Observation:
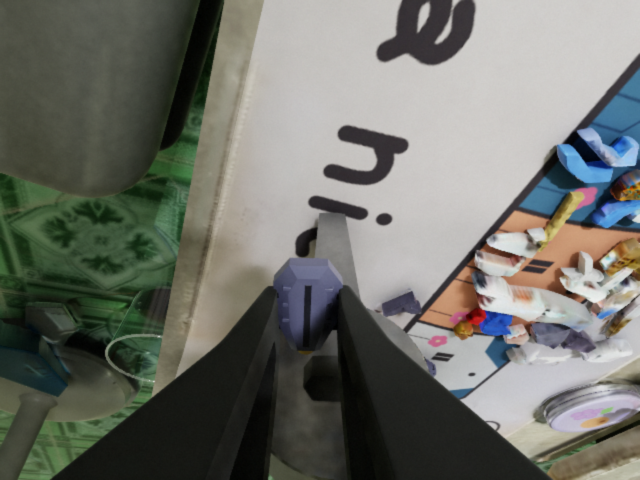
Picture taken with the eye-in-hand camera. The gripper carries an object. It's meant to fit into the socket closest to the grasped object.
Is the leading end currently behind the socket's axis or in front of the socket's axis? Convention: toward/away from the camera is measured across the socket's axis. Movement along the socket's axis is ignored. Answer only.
in front

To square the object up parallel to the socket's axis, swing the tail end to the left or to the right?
right

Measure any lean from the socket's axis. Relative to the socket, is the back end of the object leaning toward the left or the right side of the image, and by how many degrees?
Toward the left side, 2 degrees

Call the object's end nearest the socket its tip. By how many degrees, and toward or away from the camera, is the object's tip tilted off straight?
18 degrees, toward the camera.

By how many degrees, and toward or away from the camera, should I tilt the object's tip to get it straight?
18 degrees, away from the camera.

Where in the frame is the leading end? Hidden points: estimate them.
x=305, y=348

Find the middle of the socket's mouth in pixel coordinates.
x=338, y=377

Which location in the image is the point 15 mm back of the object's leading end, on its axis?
x=307, y=305

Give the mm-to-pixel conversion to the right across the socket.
3.2

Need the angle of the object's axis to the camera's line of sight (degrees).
49

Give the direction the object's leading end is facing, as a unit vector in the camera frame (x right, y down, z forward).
[-0.04, 0.89, 0.45]

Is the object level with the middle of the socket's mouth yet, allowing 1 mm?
no

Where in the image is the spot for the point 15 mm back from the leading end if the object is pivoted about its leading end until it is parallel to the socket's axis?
x=306, y=318

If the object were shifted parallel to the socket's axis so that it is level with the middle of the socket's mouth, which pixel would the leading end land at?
x=304, y=377

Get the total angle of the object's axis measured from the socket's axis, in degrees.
18
